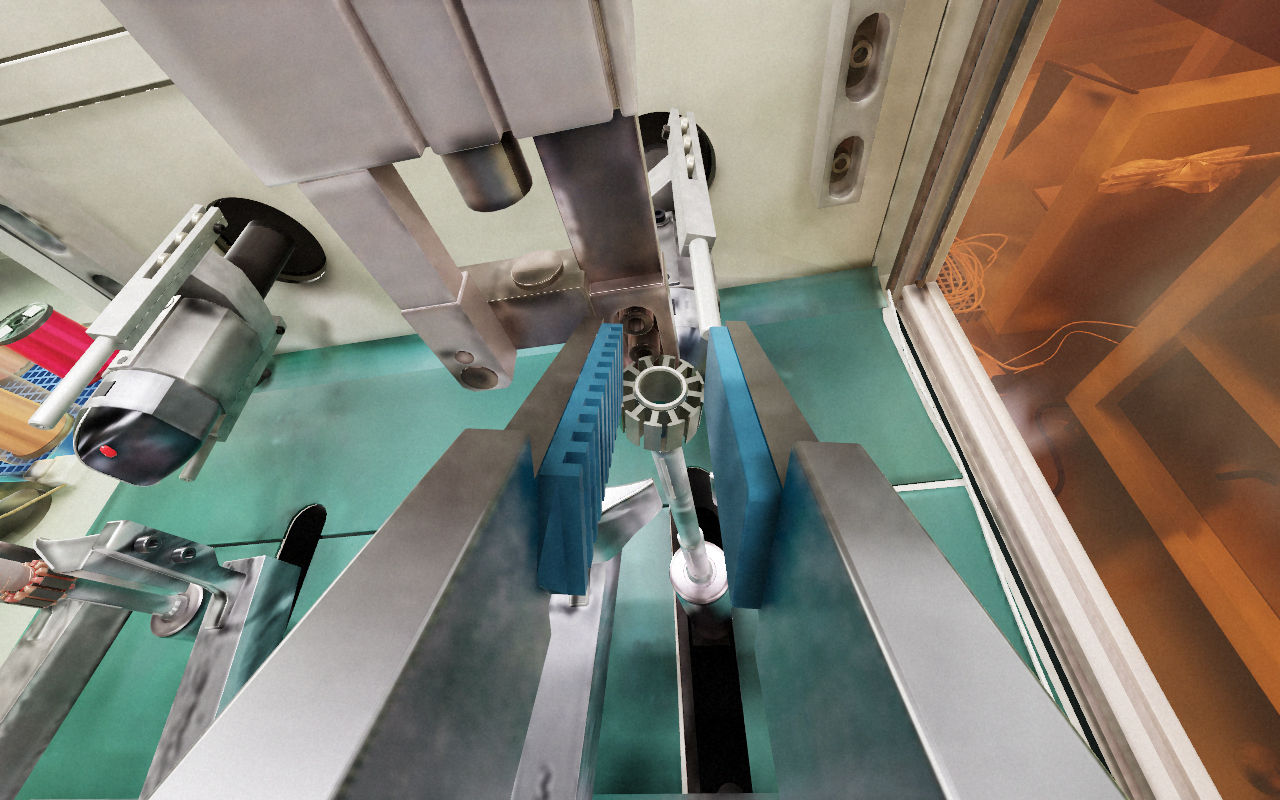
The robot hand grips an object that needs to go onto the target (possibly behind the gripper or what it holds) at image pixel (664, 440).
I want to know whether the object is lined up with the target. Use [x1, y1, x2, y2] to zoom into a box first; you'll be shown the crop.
[590, 360, 740, 510]
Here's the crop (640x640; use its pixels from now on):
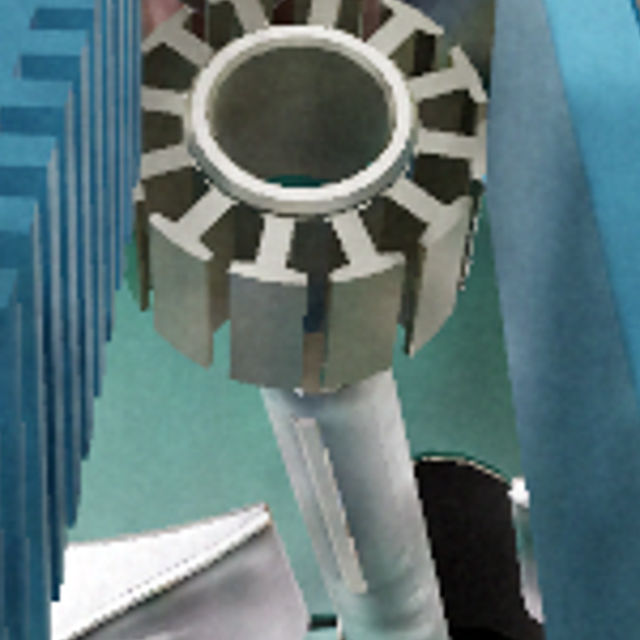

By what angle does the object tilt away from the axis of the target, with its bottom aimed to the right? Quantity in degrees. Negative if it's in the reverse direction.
-9.8

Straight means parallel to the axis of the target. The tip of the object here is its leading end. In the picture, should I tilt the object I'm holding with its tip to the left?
No

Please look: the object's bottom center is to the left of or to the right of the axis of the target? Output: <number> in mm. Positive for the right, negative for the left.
+0.2

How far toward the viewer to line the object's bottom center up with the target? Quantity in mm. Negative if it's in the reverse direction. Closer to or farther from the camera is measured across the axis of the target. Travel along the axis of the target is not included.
-0.4
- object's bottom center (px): [294, 246]
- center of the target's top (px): [317, 344]
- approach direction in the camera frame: [0.17, 0.55, 0.82]
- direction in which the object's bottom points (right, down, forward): [0.00, 0.57, 0.82]
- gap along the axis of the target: 10.8 mm
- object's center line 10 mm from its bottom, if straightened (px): [263, 133]
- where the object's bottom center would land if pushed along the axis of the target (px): [321, 348]
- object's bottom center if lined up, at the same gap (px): [288, 241]
